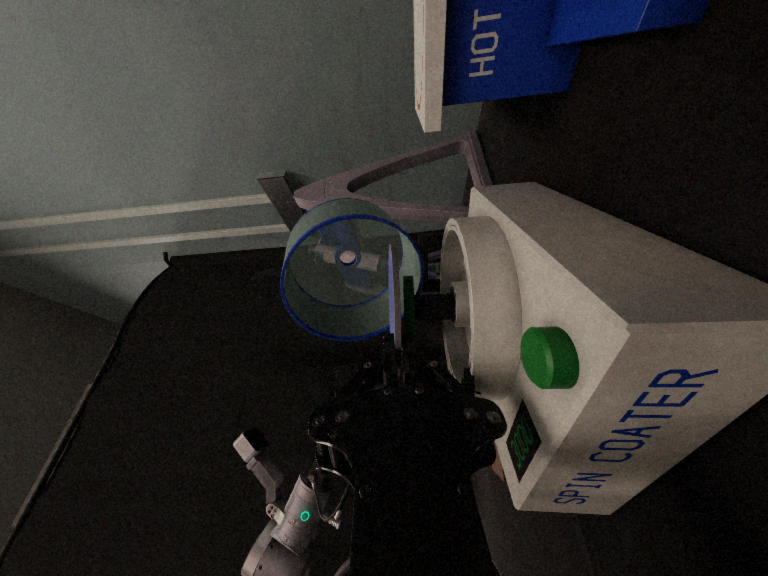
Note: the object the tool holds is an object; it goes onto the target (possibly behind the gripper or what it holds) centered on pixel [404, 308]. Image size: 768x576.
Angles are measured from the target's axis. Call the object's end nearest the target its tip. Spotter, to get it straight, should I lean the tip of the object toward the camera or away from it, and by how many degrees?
Toward the camera, 7°

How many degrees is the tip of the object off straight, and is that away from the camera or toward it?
7°, away from the camera
